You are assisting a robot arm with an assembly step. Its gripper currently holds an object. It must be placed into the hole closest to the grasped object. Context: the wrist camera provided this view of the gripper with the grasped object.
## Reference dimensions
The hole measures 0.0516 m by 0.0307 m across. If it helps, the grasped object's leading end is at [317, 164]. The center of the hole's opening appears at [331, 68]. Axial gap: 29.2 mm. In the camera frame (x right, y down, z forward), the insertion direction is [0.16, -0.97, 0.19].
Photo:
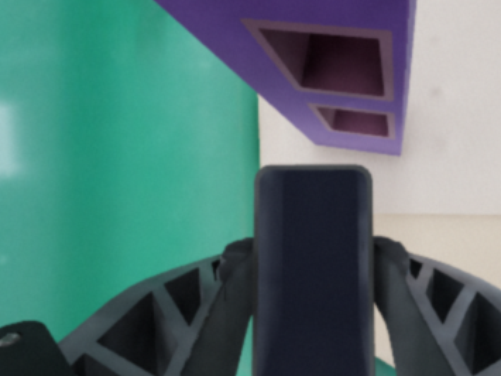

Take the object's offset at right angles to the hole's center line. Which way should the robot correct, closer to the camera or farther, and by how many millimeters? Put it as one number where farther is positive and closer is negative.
-3.3 mm
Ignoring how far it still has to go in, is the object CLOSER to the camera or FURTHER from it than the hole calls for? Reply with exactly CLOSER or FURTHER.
FURTHER
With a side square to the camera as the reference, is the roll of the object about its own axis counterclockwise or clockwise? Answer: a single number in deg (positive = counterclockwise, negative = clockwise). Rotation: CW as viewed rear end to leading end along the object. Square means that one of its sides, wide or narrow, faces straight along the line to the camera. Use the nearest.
2
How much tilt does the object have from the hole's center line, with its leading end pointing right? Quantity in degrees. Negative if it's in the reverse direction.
-9
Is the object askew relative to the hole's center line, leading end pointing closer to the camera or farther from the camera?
closer
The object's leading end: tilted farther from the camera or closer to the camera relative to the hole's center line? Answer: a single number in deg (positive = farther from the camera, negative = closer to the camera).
-5
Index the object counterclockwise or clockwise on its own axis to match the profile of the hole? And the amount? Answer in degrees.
8° counterclockwise
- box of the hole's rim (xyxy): [257, 28, 384, 96]
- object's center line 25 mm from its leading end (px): [317, 251]
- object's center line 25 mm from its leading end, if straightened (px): [303, 251]
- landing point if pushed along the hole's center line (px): [332, 71]
